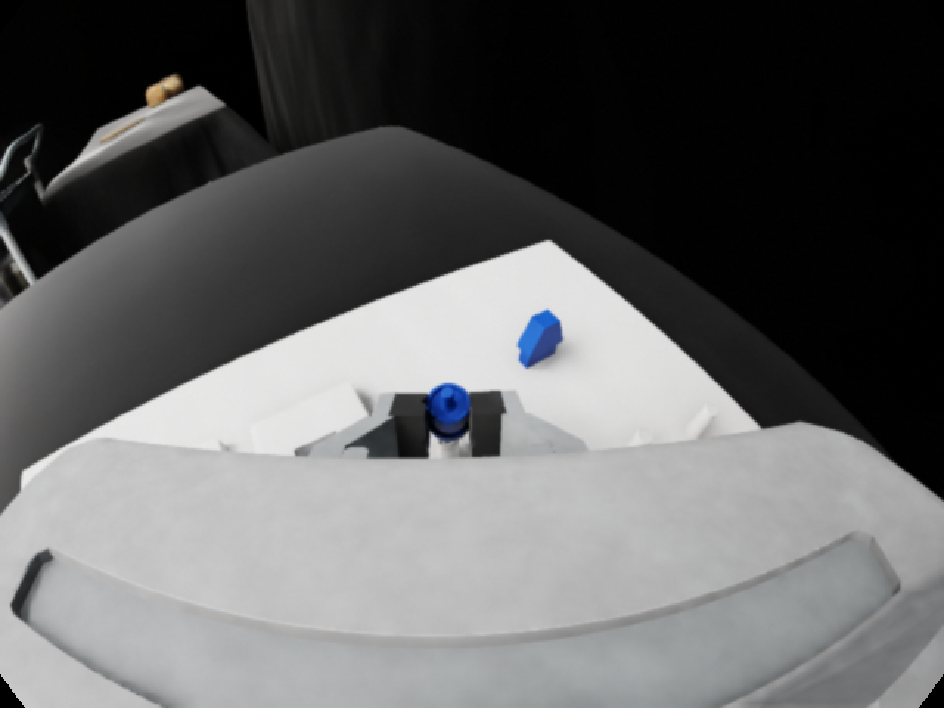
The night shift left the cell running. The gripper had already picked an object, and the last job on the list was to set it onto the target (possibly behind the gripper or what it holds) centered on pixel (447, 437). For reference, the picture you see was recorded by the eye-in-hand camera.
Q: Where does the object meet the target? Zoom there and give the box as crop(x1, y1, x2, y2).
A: crop(350, 330, 500, 480)
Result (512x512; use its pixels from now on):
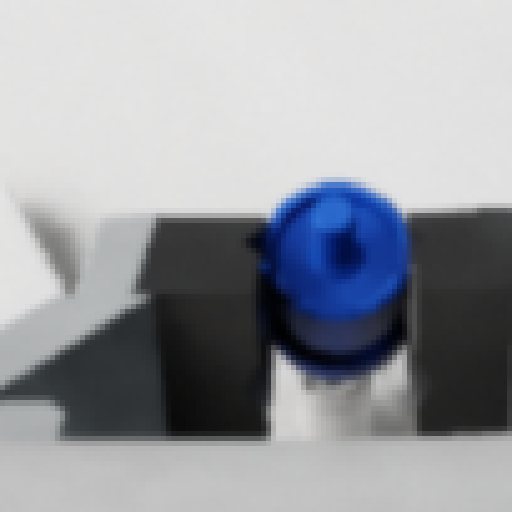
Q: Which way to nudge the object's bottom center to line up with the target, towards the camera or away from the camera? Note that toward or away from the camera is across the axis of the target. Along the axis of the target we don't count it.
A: Away
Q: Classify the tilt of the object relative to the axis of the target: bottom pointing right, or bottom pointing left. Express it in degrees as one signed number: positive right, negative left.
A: 1
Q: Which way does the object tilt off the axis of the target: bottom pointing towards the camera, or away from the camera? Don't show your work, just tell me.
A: Away
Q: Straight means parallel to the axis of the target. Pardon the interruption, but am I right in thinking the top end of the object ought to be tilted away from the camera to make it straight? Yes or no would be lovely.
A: Yes
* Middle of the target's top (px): (333, 369)
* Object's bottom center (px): (339, 312)
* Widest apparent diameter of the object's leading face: 149 px
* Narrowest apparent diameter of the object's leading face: 139 px
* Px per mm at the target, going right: 9.4
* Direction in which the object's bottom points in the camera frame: [-0.03, 0.53, 0.85]
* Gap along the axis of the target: 15.7 mm
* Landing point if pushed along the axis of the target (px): (340, 388)
